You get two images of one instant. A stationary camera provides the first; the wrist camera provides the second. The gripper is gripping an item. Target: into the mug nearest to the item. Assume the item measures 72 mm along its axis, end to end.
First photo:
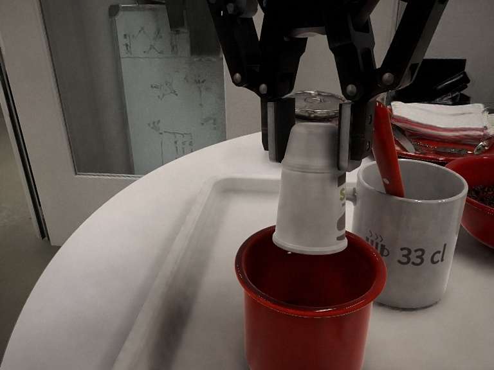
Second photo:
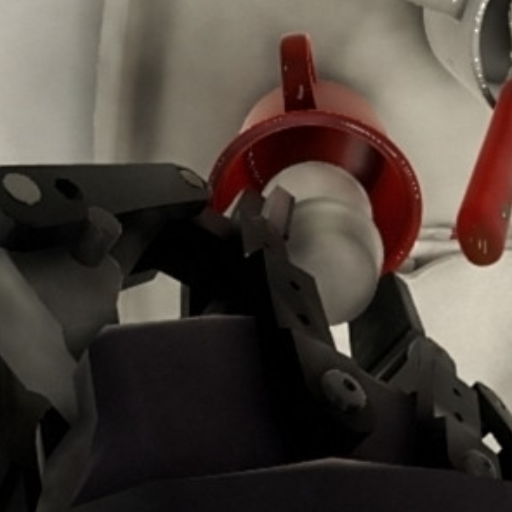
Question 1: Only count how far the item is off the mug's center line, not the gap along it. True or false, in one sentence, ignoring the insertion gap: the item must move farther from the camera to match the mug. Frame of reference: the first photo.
False, it must not move farther from the camera.
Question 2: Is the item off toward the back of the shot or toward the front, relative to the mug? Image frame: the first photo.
Toward the back
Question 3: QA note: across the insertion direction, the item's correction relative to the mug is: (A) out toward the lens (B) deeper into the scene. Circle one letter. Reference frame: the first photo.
A
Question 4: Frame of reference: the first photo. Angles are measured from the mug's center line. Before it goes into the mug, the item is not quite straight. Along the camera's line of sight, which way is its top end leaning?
Away from the camera
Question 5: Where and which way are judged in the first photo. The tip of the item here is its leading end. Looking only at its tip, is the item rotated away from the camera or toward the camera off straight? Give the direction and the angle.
Toward the camera, 14°
